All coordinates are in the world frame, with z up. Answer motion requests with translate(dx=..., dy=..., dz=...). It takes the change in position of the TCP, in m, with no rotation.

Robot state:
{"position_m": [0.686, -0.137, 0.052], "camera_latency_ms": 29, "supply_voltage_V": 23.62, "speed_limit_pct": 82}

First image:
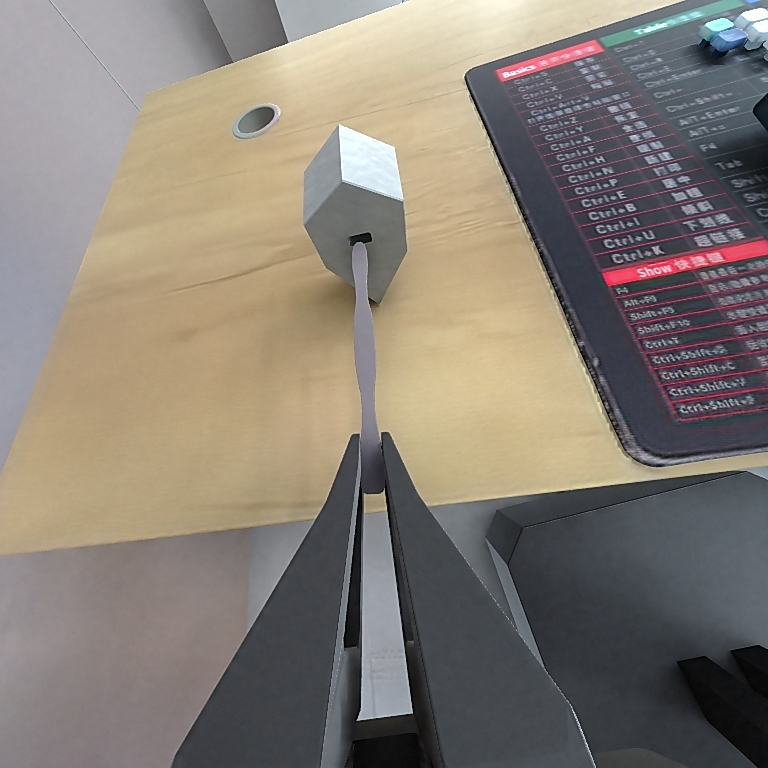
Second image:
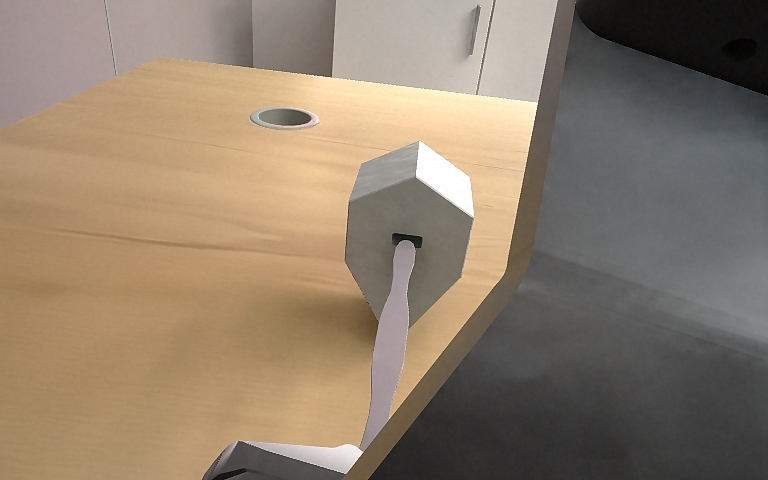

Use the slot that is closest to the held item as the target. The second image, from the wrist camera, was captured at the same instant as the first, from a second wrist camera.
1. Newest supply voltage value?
23.62 V

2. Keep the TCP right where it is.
translate(dx=0.000, dy=0.000, dz=0.000)
